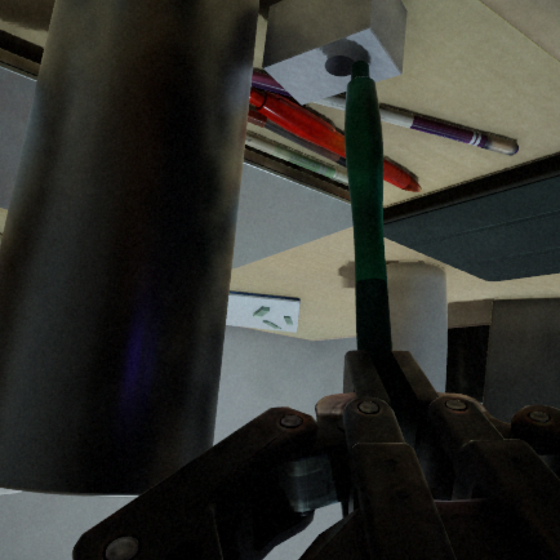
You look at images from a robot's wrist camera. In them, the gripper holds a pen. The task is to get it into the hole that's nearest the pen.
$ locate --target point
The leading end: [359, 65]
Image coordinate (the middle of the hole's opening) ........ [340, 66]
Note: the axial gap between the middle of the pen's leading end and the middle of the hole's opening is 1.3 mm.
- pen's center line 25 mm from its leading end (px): [362, 122]
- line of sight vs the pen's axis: 50 degrees
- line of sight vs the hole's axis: 54 degrees
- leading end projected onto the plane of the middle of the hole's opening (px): [360, 62]
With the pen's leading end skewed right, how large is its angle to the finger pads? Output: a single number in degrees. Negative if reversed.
0
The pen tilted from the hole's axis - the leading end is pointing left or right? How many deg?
7 degrees left
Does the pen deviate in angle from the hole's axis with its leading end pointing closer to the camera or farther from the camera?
farther
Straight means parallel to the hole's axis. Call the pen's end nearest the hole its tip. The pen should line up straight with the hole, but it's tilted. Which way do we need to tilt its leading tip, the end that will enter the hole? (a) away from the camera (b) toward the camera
b
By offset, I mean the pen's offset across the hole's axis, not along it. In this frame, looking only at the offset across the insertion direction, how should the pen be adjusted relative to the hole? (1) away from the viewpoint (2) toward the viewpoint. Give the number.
1
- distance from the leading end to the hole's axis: 8.0 mm
